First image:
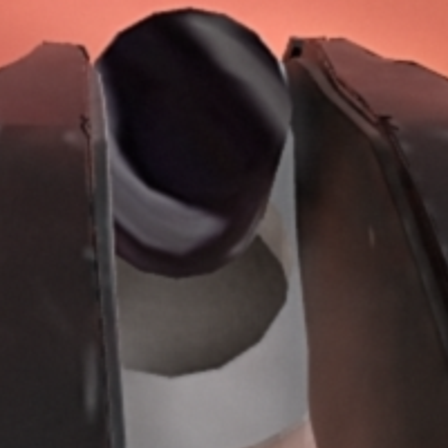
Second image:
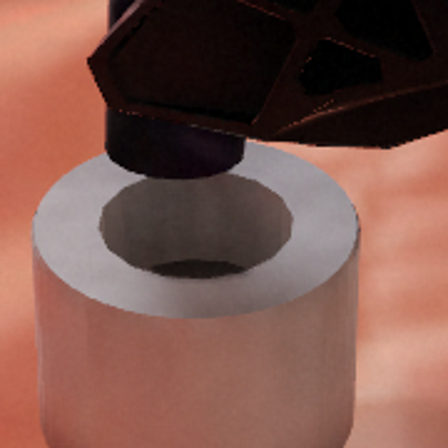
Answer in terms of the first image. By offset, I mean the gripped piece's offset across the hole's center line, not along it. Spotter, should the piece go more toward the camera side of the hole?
Yes

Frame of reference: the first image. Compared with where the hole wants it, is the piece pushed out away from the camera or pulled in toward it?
Pushed out

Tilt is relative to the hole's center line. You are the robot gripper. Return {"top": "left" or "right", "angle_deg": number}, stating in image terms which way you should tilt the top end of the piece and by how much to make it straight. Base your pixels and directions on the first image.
{"top": "left", "angle_deg": 7}

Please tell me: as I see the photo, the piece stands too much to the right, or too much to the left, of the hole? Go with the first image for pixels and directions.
Too much to the right

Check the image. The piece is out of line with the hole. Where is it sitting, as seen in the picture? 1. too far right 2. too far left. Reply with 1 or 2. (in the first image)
1

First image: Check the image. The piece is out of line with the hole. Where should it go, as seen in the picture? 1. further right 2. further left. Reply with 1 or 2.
2
